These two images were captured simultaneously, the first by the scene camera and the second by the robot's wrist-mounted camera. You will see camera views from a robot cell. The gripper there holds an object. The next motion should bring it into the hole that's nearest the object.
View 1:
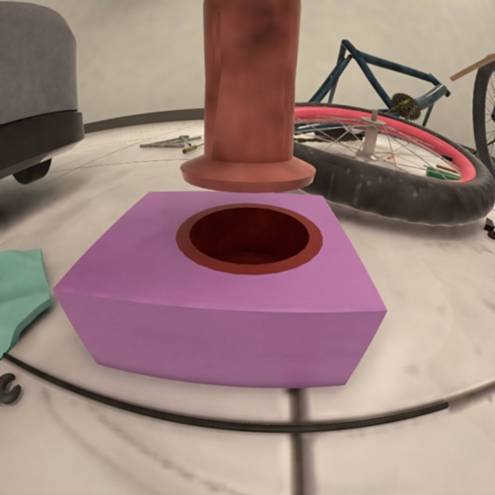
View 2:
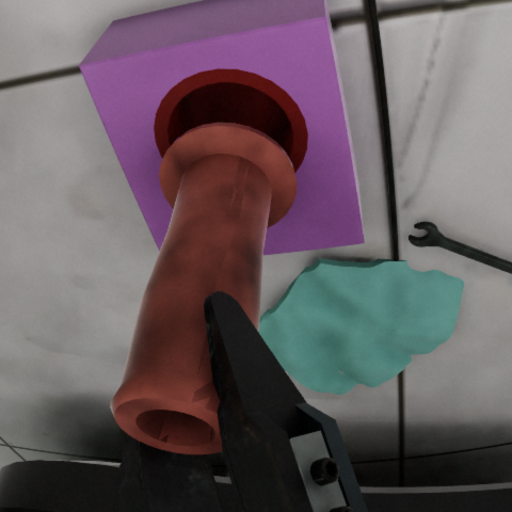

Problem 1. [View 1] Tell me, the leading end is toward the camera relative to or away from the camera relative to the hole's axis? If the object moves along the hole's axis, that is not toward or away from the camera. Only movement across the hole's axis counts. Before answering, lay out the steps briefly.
View 1: leading end at x=247, y=172, hole at x=249, y=229
View 2: leading end at x=228, y=178, hole at x=229, y=138
Let g be the gap along the axis, d the offset away from view 1's camera, and s the offset to the right in view 1
s ≈ -1.0 mm
In view 1 it looks 18.7 mm out along the axis: 0.89 g + 0.46 d = 18.7
In view 2 it looks 2.2 mm across the axis (right is positive): -0.9 d - 0.44 s = 2.2
Solving: g = 22.0 mm, d = -2.0 mm
Answer: toward
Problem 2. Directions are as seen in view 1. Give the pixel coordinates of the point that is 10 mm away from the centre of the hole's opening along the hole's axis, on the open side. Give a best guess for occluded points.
x=250, y=204
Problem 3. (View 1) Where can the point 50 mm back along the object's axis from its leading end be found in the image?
x=251, y=20
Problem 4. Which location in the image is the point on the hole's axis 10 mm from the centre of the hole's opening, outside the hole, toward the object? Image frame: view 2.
x=226, y=155
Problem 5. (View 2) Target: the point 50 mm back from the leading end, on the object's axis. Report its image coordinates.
x=202, y=301
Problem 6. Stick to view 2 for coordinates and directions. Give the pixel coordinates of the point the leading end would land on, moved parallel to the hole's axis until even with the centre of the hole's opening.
x=236, y=139
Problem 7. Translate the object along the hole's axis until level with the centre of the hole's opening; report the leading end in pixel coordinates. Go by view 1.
x=246, y=232
